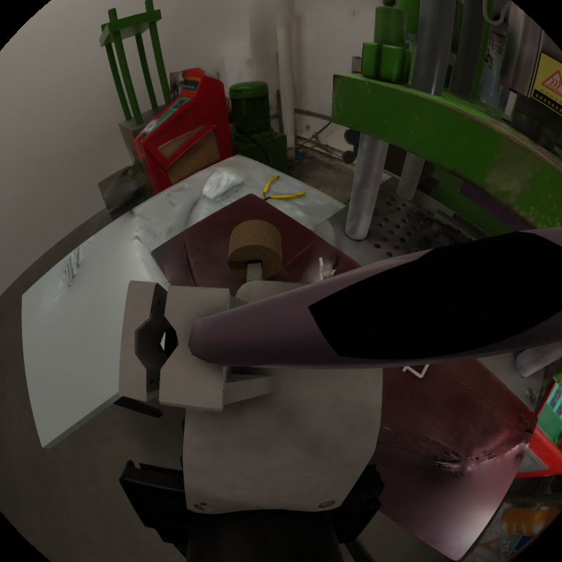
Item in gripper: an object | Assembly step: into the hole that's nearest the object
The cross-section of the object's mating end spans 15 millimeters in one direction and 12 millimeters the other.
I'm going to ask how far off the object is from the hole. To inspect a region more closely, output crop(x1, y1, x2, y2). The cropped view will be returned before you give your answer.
crop(210, 230, 310, 330)
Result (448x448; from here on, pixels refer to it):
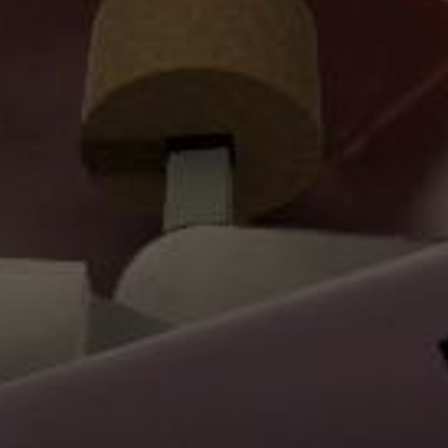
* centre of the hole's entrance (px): [200, 152]
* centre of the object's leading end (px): [201, 167]
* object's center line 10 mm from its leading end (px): [200, 191]
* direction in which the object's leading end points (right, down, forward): [-0.06, -0.64, 0.77]
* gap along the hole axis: 5 mm
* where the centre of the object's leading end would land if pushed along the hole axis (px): [201, 152]
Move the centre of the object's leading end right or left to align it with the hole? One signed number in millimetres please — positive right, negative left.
0
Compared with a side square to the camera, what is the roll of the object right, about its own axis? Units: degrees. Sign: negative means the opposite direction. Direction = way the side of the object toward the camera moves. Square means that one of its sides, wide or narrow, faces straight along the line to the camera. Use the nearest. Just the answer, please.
-10
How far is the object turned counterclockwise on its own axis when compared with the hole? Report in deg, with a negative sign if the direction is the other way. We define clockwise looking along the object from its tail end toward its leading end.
2
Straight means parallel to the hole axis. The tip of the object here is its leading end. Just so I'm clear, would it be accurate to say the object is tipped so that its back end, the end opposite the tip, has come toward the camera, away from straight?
Yes
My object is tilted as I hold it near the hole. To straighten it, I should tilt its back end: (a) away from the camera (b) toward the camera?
a
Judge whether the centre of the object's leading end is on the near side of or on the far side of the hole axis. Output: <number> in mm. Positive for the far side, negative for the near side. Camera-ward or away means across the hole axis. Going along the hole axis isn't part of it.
0
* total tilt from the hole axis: 14 deg
